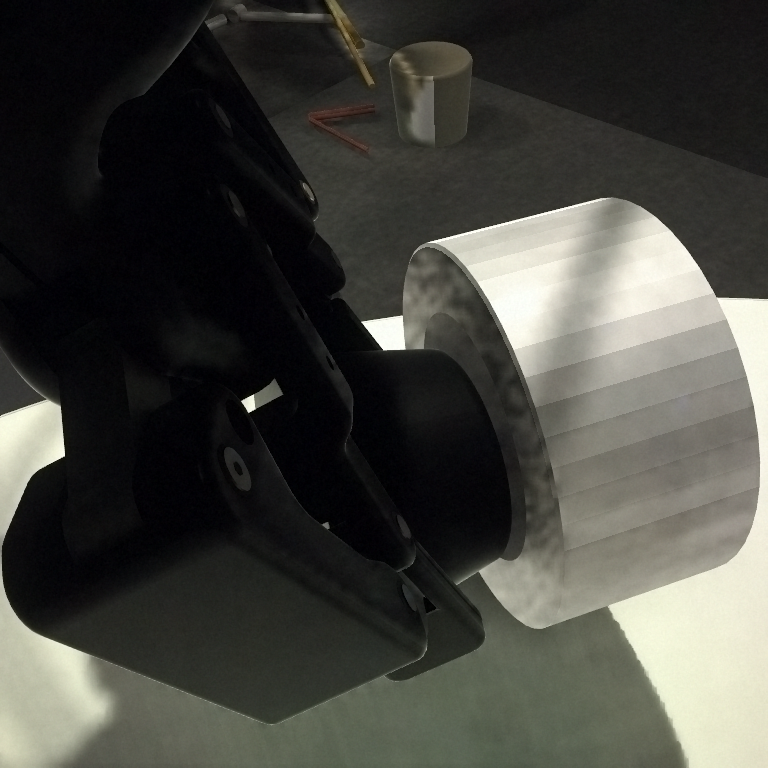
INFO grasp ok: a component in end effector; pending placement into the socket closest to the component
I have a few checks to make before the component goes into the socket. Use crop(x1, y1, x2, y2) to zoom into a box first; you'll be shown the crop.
crop(290, 220, 730, 660)
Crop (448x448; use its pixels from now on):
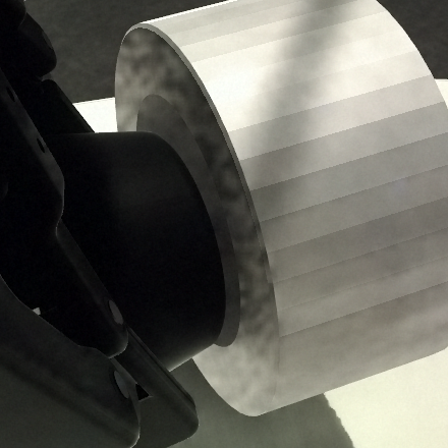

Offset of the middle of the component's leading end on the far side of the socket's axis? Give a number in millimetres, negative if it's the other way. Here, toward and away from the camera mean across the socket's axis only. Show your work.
Leading end at [176, 237], socket at [183, 220]
Gap along the axis ≈ 4.7 mm
Pushed straight in, it lands at [197, 231]
Its miss has a component of 9.9 px towards the camera
Scale that way ≈ 1.3 px/mm
Offset = 9.9 / 1.3 = 7.6 mm
=> -7.6

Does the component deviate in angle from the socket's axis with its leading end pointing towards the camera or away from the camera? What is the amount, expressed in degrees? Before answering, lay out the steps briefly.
If it were straight, the component would be seen about 75° from end-on
It's seen about 72° from end-on
Its back end leans 75 - 72 = 3° towards the camera, so its leading end points away from the camera
=> 3° away

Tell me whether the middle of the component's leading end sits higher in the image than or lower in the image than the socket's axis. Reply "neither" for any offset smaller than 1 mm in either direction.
Lower
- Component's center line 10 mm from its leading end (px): [133, 250]
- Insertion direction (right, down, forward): [0.94, -0.27, 0.21]
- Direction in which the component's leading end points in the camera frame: [0.93, -0.26, 0.26]
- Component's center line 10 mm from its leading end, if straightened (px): [132, 250]
